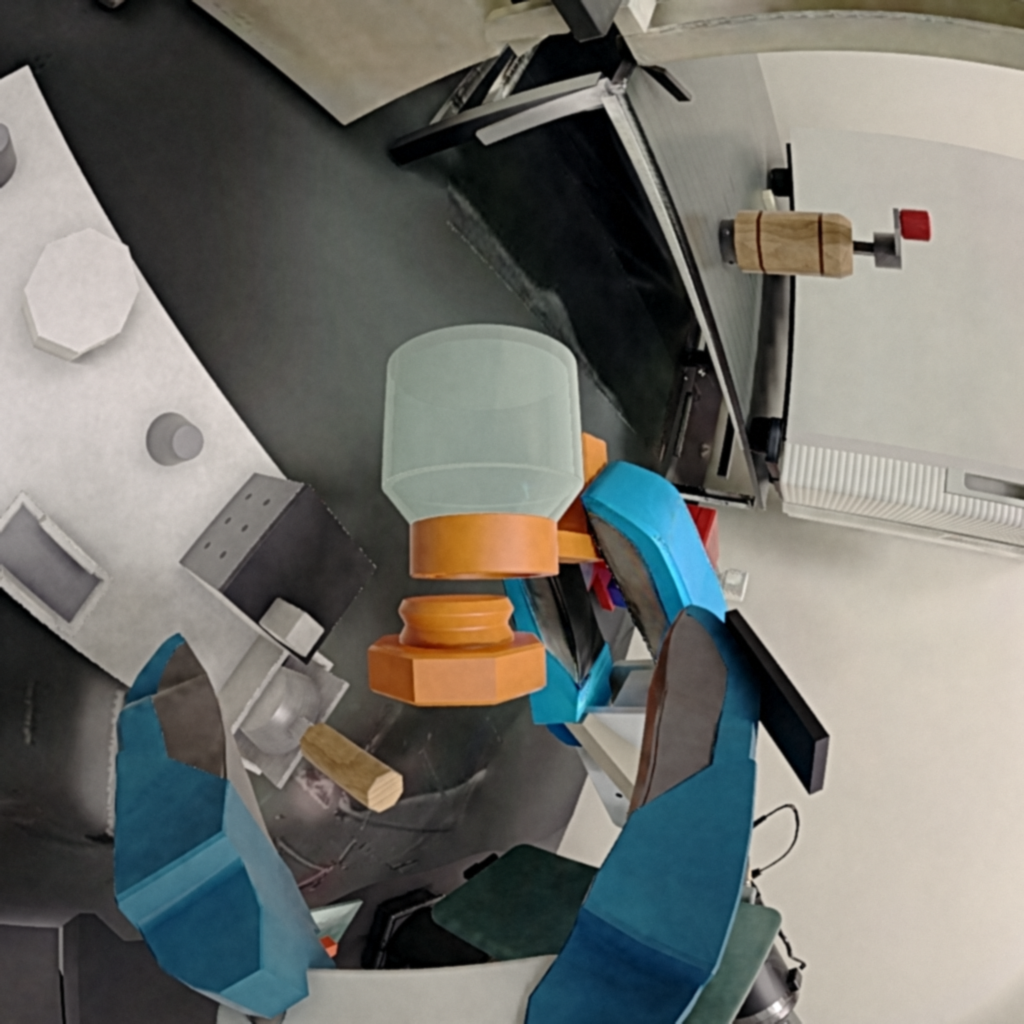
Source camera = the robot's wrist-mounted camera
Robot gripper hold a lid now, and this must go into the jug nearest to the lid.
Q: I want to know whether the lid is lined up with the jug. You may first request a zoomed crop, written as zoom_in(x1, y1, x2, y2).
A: zoom_in(300, 450, 640, 790)
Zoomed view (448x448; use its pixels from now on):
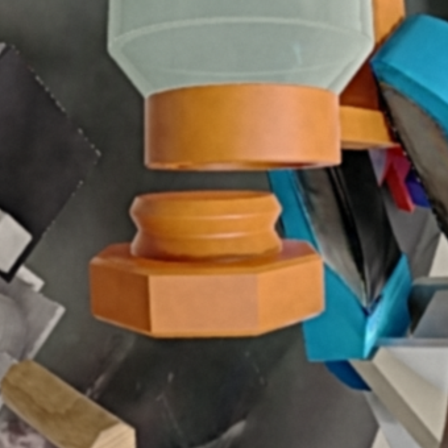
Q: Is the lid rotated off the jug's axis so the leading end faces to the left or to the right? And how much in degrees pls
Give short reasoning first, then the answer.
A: Leading end at (205, 195)
20 mm back along its center line: (208, 294)
If it were straight, that would be at (207, 295)
The difference has a component of 0.7 px to the right
At about 5.0 px/mm, that's 0.7 / 5.0 = 0.1 mm
Its back end leans asin(0.1 / 20) = 0° that way
So: 0°
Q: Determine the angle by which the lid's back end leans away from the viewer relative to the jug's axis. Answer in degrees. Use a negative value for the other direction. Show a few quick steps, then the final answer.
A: If it were straight, the lid would be seen about 90° from end-on
It's seen about 94° from end-on
Its back end leans 94 - 90 = 4° away from the viewer, so its leading end points toward the viewer
So: 4
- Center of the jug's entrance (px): (242, 166)
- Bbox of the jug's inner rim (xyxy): [166, 162, 319, 169]
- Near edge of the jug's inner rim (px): (245, 162)
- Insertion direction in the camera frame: [-0.02, -0.99, 0.17]
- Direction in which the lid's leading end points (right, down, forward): [-0.03, -0.99, 0.10]
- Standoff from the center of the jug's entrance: 6.0 mm
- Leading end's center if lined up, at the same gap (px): (243, 195)
